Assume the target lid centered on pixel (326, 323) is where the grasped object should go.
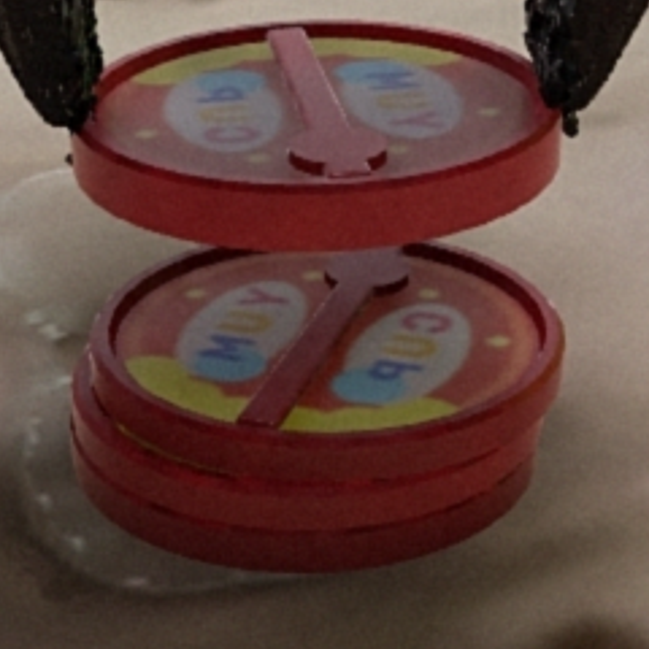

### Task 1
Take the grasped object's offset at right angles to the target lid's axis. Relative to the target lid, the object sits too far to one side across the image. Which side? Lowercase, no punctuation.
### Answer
left

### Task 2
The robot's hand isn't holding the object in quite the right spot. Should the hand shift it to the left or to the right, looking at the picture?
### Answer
It should shift it to the right.

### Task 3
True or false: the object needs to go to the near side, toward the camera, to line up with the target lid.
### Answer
True
